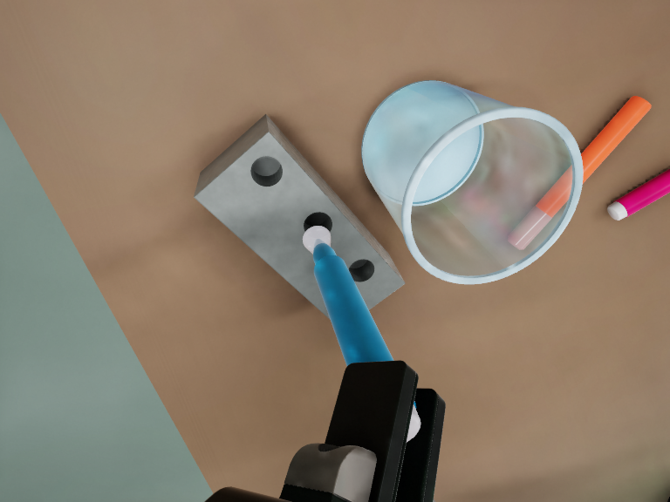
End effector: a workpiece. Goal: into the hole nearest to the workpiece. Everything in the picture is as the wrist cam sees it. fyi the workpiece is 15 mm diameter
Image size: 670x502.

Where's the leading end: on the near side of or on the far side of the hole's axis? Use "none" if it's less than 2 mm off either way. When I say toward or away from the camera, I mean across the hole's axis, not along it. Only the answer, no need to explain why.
near side
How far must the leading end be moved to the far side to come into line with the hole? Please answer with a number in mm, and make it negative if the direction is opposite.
+7.7
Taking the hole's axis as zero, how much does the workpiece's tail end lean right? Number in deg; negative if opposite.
+3
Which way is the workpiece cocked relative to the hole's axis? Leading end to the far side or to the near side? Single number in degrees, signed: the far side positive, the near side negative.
+2
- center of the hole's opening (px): (318, 225)
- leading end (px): (316, 237)
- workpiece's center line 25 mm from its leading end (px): (325, 259)
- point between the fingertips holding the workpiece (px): (397, 381)
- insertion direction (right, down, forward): [-0.17, -0.49, 0.85]
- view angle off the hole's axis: 27 deg
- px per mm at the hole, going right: 1.7
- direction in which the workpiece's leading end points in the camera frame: [-0.22, -0.45, 0.87]
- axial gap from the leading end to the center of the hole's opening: 27.3 mm
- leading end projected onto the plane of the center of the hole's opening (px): (309, 215)
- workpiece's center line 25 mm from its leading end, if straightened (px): (323, 261)
